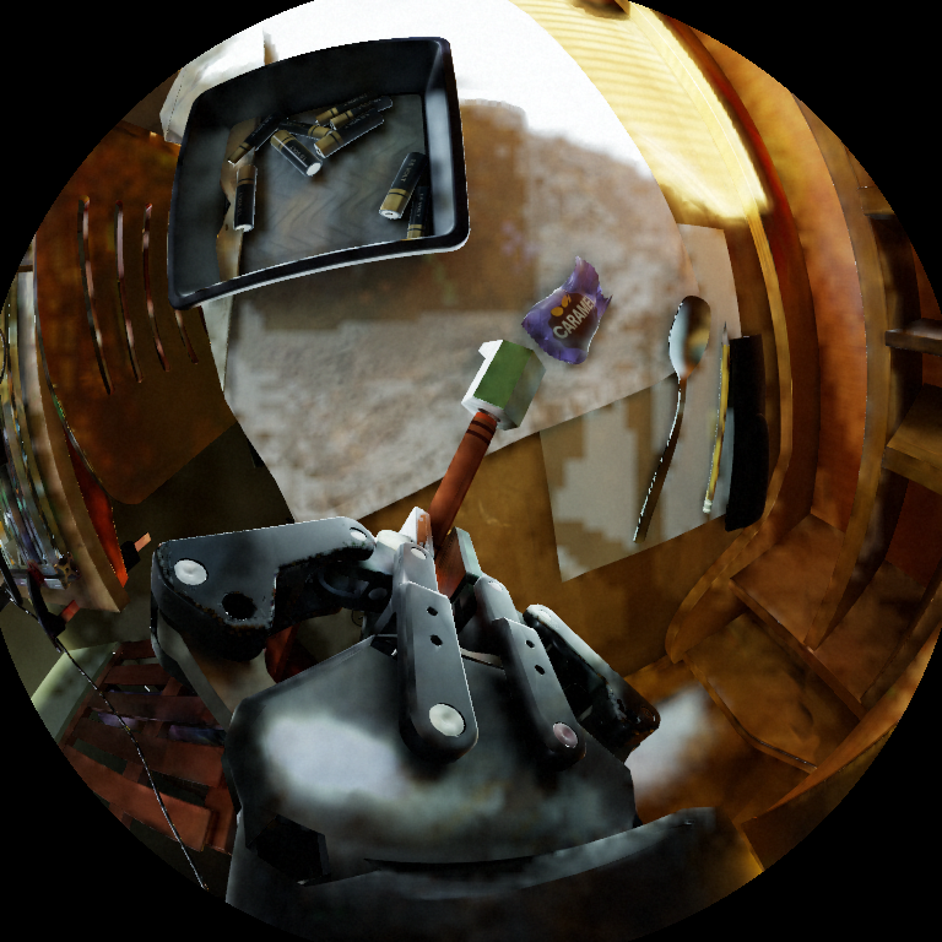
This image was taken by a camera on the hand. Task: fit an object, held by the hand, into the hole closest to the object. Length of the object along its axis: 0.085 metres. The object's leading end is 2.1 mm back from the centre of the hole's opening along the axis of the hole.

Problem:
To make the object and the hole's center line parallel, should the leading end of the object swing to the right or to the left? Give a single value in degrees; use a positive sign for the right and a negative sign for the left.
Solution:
1.3

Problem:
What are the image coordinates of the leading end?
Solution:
[487, 417]

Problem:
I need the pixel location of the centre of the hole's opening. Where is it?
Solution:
[489, 415]

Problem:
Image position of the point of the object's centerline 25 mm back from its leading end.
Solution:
[464, 465]

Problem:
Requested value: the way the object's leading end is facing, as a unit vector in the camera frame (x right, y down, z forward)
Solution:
[0.42, -0.88, 0.22]

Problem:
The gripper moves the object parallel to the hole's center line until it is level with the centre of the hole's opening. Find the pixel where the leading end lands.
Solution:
[489, 414]

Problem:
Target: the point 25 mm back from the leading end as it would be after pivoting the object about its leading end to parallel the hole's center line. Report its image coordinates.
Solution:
[463, 465]
